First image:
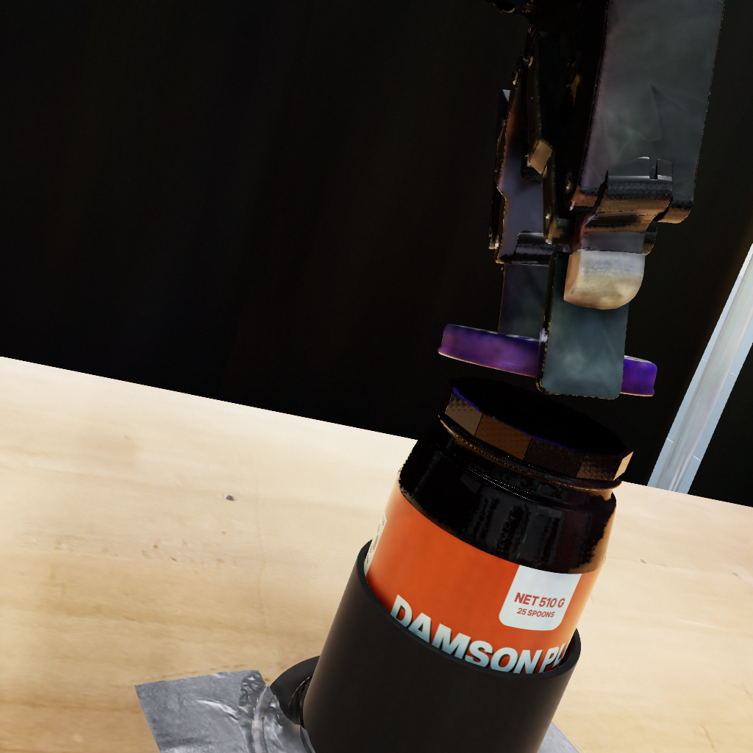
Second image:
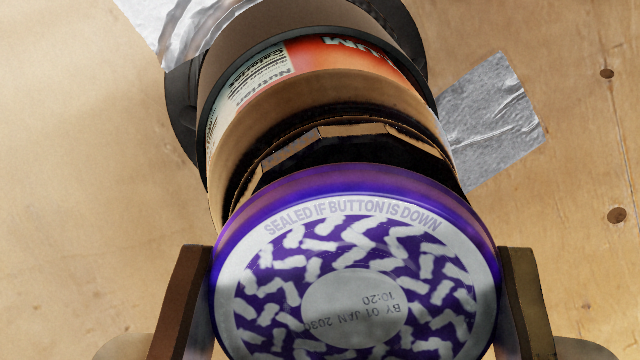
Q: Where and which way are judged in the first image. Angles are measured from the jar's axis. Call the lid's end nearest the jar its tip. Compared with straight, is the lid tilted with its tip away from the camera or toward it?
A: It's tilted with its tip toward the camera.

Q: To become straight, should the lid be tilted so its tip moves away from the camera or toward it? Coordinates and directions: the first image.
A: It should be tilted so its tip moves away from the camera.

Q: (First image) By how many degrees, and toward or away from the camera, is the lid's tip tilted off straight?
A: 7 degrees, toward the camera.

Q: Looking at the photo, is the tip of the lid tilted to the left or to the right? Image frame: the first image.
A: To the right.

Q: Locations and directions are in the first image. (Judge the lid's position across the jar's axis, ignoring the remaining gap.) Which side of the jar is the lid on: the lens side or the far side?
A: the far side

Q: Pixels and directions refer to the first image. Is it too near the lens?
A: No

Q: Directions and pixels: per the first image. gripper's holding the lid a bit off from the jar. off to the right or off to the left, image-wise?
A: to the left

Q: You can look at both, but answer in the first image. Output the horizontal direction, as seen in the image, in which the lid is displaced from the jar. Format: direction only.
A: left

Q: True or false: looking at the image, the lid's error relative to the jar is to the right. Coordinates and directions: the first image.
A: False
